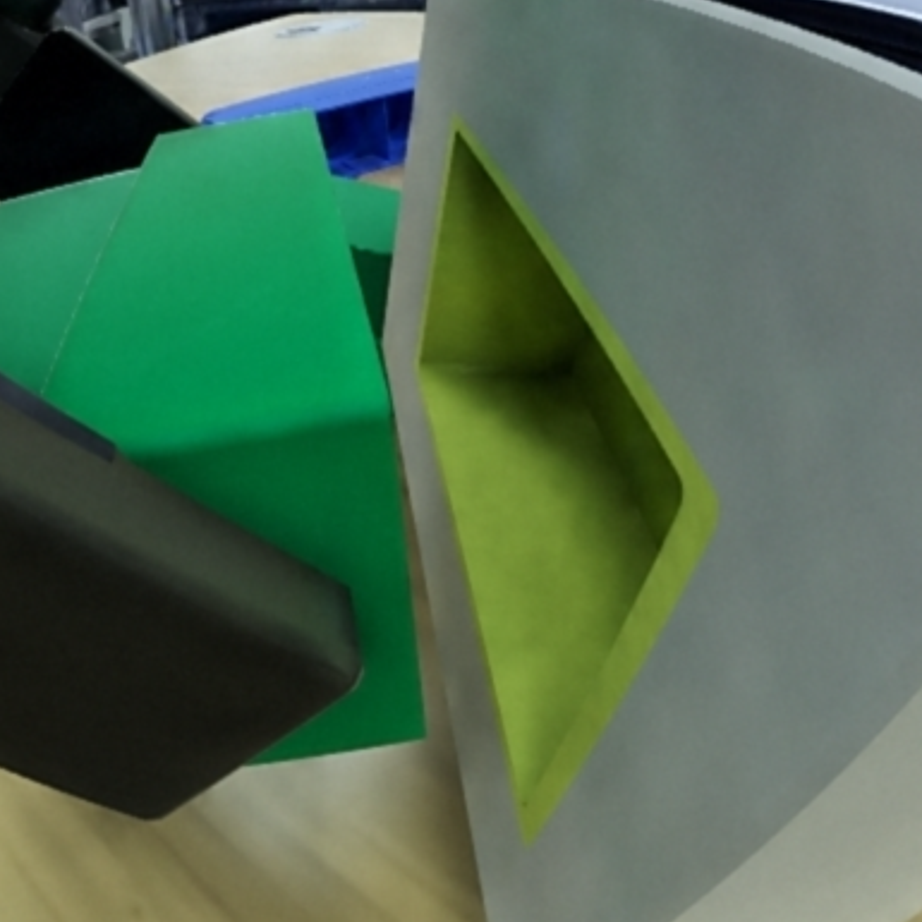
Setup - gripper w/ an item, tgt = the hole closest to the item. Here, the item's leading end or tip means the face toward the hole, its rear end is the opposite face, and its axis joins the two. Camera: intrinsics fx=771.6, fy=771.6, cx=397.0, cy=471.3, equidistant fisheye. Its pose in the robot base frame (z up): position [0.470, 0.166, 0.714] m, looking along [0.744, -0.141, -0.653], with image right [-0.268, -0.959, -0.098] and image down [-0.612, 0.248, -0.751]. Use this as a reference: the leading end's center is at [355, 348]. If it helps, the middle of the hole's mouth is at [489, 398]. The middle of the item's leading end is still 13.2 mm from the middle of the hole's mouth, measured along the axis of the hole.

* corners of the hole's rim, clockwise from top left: [456, 127], [687, 490], [523, 811], [418, 367]
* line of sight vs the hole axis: 74 deg
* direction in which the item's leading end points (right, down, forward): [0.98, -0.16, 0.06]
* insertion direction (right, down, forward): [0.99, 0.02, 0.16]
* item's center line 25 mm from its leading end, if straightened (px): [82, 342]
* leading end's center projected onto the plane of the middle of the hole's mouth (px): [495, 354]

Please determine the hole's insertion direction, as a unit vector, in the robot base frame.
[-0.16, -0.96, -0.22]

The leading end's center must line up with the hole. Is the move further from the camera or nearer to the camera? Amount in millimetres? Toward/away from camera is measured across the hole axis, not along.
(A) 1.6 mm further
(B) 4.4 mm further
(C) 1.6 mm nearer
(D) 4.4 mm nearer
A

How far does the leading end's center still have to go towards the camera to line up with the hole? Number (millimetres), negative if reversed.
-1.6

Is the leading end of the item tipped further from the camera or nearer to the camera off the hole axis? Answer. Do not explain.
nearer

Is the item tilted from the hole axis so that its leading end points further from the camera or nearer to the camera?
nearer

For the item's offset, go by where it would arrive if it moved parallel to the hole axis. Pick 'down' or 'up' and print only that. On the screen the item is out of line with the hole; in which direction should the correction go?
down

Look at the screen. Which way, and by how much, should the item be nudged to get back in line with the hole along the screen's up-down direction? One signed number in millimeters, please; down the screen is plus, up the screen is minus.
+4.2 mm

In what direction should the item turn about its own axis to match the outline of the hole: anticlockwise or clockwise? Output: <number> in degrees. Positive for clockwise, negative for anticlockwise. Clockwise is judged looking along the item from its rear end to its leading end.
1

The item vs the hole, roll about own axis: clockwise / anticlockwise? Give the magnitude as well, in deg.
anticlockwise, 1 deg

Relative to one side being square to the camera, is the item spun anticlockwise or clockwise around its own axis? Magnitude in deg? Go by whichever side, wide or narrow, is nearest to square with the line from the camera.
clockwise, 31 deg

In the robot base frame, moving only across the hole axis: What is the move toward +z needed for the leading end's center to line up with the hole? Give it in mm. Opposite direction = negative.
-4.3

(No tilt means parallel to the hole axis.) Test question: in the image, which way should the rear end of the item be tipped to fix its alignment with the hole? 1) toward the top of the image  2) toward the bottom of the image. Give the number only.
1
